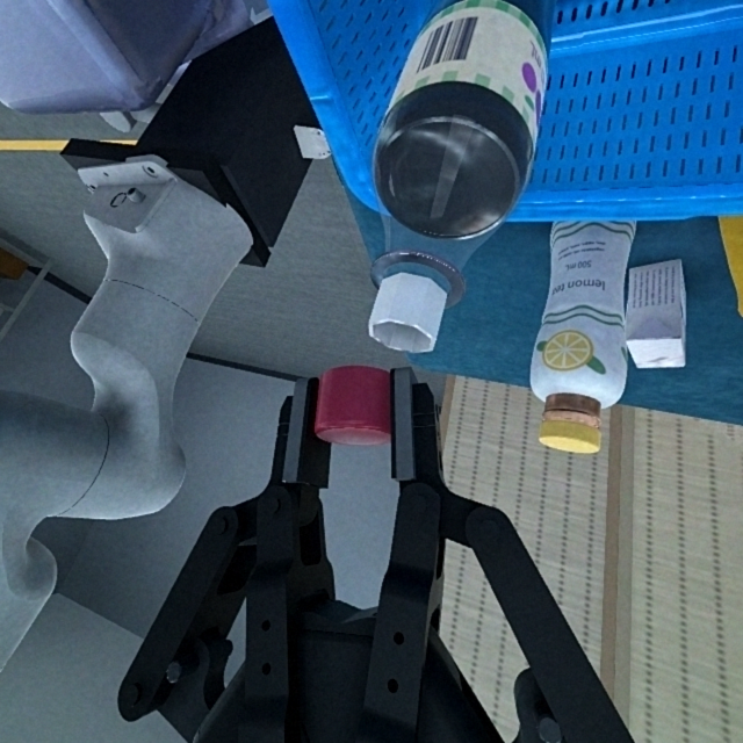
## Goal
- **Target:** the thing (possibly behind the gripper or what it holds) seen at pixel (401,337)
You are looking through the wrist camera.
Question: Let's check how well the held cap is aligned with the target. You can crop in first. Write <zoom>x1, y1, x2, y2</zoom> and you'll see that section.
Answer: <zoom>260, 260, 480, 480</zoom>
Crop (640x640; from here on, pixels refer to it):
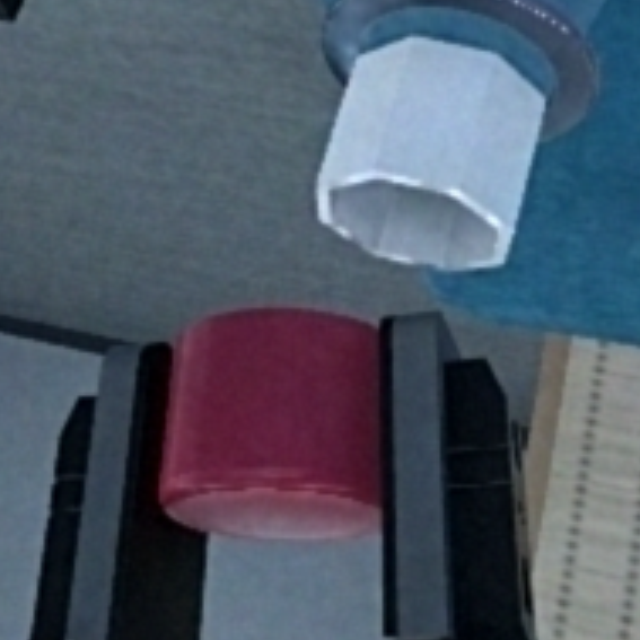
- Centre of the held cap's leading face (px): (290, 357)
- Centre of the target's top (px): (412, 225)
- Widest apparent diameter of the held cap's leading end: 232 px
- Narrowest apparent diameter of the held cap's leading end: 90 px
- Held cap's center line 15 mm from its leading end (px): (284, 471)
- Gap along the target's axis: 14.3 mm
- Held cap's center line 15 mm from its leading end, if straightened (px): (255, 469)
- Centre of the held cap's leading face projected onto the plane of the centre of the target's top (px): (321, 257)

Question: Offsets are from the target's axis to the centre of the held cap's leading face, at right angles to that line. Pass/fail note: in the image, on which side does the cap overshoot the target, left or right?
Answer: Left

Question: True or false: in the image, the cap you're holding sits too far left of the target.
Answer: True

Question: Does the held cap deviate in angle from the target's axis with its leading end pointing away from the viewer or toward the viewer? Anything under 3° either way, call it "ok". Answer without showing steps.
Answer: Away

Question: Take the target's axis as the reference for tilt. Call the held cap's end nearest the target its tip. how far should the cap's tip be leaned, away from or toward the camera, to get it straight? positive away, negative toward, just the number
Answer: -7°

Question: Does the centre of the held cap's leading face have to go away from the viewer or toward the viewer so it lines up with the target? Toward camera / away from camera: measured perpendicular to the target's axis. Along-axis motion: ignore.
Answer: Toward

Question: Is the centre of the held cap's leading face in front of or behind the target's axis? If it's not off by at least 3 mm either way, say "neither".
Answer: Behind

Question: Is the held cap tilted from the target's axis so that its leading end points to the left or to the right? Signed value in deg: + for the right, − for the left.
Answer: -13

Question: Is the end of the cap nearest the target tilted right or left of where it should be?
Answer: left
